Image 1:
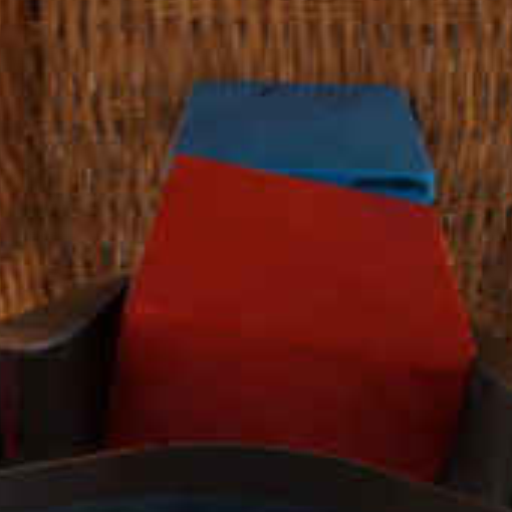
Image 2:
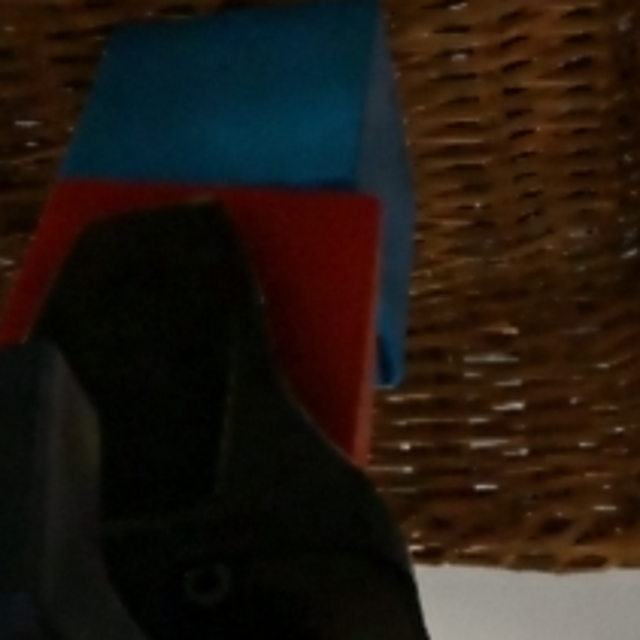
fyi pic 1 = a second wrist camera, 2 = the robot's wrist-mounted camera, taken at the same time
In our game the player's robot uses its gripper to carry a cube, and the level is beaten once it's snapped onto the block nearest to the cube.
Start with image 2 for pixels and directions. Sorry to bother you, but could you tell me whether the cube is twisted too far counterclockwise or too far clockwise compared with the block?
Clockwise
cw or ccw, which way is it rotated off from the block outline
cw
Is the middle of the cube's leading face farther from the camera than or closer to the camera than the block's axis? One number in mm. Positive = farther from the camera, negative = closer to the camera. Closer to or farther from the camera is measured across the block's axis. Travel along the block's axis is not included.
-3
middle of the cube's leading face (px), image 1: [277, 289]
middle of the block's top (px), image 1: [294, 286]
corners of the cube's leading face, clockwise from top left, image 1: [173, 150], [435, 203], [363, 404], [137, 361]
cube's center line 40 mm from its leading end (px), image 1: [269, 430]
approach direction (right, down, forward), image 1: [0.11, -0.45, 0.89]
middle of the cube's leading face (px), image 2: [227, 295]
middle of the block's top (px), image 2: [233, 302]
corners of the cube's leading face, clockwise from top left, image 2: [55, 173], [383, 190], [374, 399], [105, 377]
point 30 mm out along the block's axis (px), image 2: [203, 447]
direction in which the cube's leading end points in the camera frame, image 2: [0.16, -0.76, 0.63]
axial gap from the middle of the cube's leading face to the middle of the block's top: 1 mm
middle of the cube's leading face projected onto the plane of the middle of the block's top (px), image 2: [228, 289]
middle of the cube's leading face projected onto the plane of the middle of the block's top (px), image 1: [277, 285]
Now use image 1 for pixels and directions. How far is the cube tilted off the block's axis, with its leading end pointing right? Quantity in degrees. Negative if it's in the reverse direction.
0
